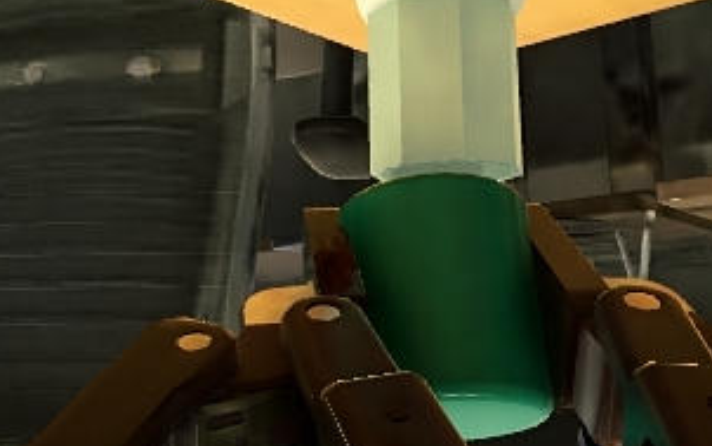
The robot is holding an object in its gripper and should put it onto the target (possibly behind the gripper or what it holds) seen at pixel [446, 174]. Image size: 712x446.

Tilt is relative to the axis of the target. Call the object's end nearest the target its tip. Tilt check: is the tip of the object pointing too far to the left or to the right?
left

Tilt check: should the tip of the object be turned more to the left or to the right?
right

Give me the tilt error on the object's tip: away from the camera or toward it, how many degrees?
Away from the camera, 16.5°

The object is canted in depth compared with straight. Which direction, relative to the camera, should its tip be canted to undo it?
Toward the camera

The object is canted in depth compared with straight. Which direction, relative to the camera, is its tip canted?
Away from the camera

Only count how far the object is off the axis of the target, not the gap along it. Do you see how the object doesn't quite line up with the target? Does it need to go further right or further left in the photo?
It needs to go further right.

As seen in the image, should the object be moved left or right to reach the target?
Right
